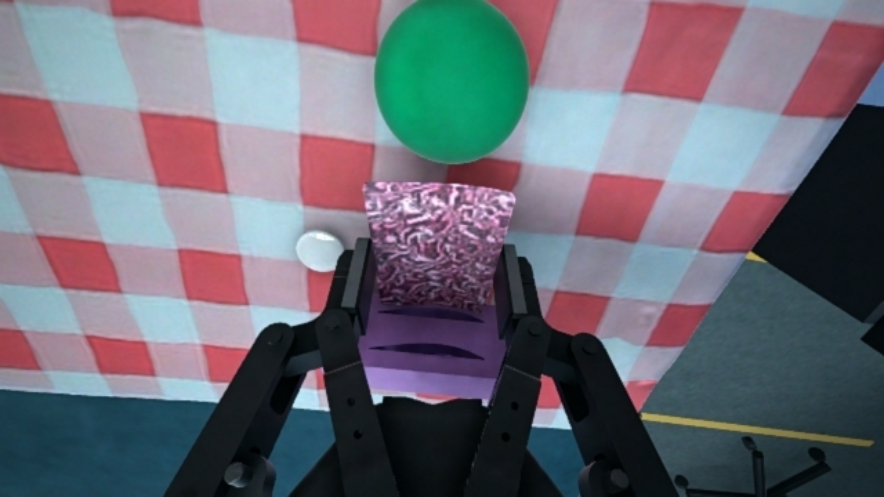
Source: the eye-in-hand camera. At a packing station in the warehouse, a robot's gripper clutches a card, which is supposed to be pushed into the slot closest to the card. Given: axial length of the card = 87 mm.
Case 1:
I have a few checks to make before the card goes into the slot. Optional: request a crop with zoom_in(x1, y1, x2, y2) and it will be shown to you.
zoom_in(270, 140, 510, 380)
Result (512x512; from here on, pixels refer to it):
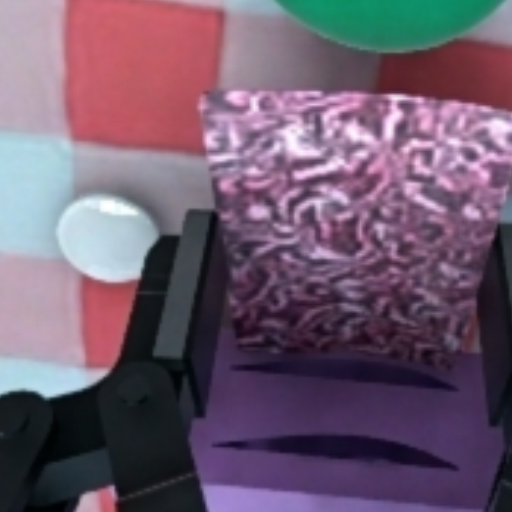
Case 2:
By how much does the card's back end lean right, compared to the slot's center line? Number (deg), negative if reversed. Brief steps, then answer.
Leading end at (347, 357)
50 mm back along its center line: (354, 234)
If it were straight, that would be at (357, 234)
The difference has a component of 2.6 px left
At about 4.81 px/mm, that's 2.6 / 4.81 = 0.5 mm
Its back end leans asin(0.5 / 50) = 1° that way, so its leading end points right
Answer: -1
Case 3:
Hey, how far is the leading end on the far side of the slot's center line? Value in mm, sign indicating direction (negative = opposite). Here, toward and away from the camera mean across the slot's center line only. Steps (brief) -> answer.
Leading end at (347, 357), slot at (344, 369)
Gap along the axis ≈ 1.4 mm
Pushed straight in, it lands at (346, 360)
Its miss has a component of 9.0 px away from the camera
Scale that way ≈ 3.39 px/mm
Offset = 9.0 / 3.39 = 2.7 mm
Answer: 2.7
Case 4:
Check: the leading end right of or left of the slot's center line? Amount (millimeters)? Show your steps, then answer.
Leading end at (347, 357), slot at (344, 369)
Gap along the axis ≈ 1.4 mm
Pushed straight in, it lands at (346, 360)
Its miss has a component of 1.5 px right
Scale that way ≈ 3.86 px/mm
Offset = 1.5 / 3.86 = 0.4 mm
Answer: Right, 0.4 mm
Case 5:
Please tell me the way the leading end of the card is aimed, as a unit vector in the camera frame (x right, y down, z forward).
[-0.05, 0.64, 0.77]
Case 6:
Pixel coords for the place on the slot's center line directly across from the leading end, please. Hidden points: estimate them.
(344, 366)
